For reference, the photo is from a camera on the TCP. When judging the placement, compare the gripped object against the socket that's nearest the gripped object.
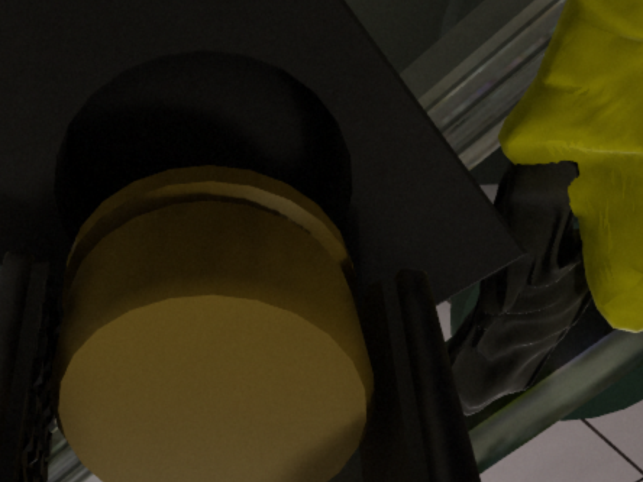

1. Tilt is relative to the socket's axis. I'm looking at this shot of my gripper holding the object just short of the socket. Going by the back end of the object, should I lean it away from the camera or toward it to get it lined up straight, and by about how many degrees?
Toward the camera, 4°
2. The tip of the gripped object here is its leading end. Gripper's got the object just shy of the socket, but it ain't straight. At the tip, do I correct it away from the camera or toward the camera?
Away
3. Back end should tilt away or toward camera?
toward
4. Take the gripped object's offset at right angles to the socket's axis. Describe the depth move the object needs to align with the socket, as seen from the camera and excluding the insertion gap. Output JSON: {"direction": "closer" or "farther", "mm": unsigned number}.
{"direction": "closer", "mm": 14.6}
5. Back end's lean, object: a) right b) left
b
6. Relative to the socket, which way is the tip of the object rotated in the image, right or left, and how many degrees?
Right, 2 degrees
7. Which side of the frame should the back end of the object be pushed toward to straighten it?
Right
